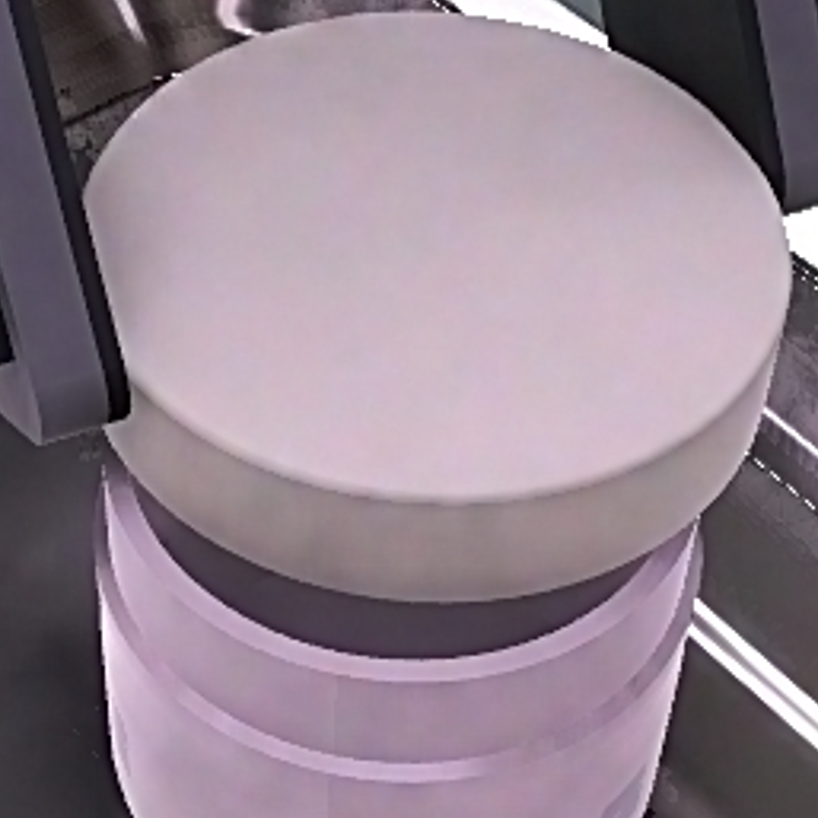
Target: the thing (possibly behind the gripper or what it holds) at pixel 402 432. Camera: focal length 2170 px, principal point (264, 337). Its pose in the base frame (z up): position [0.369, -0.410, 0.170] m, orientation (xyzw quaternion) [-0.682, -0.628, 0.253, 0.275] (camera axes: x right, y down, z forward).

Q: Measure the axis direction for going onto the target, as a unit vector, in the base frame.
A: [0.00, 0.00, -1.00]
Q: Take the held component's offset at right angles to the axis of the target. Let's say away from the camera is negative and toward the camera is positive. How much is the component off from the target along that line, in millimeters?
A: -9.3 mm
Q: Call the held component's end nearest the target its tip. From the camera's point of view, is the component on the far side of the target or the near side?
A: The far side
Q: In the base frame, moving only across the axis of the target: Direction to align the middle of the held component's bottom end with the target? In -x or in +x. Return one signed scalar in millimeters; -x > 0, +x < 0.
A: -9.0
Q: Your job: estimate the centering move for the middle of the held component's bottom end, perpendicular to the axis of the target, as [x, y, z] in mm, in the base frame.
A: [9.0, -2.7, 0.0]
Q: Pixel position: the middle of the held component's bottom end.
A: (423, 333)
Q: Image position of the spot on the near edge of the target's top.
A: (383, 682)
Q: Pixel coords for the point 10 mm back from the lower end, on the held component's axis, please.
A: (430, 238)
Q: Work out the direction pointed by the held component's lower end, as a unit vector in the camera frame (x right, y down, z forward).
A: [0.00, 0.70, 0.71]
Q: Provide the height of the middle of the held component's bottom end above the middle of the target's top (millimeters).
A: 1.2
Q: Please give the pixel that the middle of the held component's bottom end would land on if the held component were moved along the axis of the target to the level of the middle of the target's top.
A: (422, 344)
